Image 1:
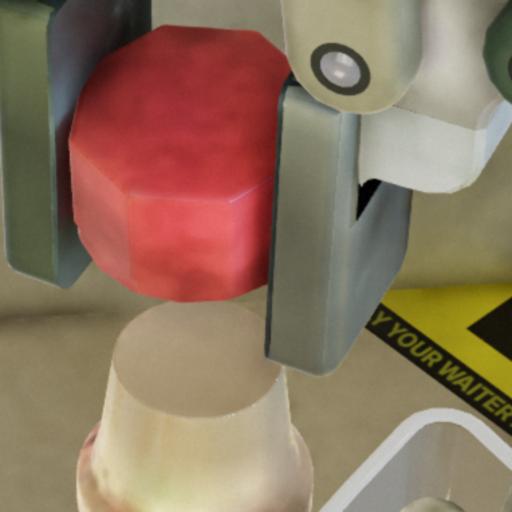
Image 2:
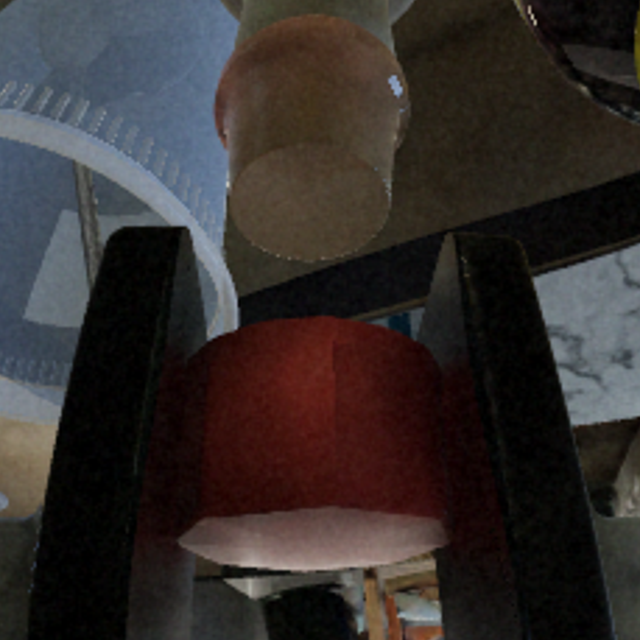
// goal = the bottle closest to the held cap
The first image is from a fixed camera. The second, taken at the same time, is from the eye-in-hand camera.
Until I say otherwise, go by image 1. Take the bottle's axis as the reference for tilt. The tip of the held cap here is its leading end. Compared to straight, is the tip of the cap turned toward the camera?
No

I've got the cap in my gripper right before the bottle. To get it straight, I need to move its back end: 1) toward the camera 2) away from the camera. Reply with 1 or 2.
2

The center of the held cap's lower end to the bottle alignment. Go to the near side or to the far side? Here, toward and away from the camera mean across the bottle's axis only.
far side

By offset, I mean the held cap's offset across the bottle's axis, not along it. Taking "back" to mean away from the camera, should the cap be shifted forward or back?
back

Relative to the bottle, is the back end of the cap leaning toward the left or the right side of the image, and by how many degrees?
Toward the left side, 2 degrees

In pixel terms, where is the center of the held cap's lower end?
(197, 210)

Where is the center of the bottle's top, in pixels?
(198, 356)

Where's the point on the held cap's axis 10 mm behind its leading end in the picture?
(195, 141)

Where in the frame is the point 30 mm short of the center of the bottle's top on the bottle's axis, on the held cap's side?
(202, 144)

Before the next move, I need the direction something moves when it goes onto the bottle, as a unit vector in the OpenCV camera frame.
[0.00, 0.73, 0.68]

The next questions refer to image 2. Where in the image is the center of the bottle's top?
(309, 207)

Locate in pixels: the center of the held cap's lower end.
(311, 389)

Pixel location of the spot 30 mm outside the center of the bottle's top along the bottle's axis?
(308, 451)

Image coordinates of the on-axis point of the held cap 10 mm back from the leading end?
(313, 493)

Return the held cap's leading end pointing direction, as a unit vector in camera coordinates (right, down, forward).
[-0.06, -0.89, 0.45]

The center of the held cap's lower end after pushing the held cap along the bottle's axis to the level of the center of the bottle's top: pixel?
(312, 218)

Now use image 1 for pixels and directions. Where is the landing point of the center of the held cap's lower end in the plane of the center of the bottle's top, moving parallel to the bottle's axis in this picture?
(194, 368)

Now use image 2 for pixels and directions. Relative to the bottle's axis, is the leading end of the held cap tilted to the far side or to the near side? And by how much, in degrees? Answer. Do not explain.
near side, 5°

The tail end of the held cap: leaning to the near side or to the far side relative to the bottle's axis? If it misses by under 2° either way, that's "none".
far side

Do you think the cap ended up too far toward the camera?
No

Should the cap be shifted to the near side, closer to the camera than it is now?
Yes
